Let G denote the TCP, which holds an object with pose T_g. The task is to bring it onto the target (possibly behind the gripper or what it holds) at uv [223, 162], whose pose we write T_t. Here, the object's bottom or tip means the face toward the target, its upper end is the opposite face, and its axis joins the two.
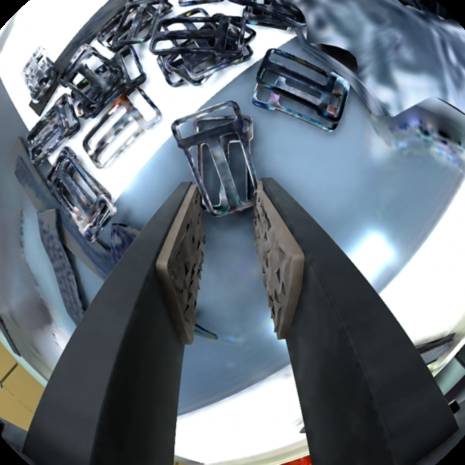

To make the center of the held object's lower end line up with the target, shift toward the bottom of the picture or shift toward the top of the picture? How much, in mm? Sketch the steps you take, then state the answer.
Bottom at [220, 161], target at [223, 162]
Gap along the axis ≈ 7.2 mm
Pushed straight on, it lands at [221, 162]
Its miss has a component of 0.4 px toward the bottom of the picture
Scale that way ≈ 2.73 px/mm
Offset = 0.4 / 2.73 = 0.1 mm
=> Up, 0.1 mm
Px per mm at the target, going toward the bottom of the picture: 2.7
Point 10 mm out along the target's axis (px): [222, 160]
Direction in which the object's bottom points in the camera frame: [-0.04, -0.49, 0.87]
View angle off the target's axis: 5 deg
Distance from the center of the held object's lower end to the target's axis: 0.7 mm
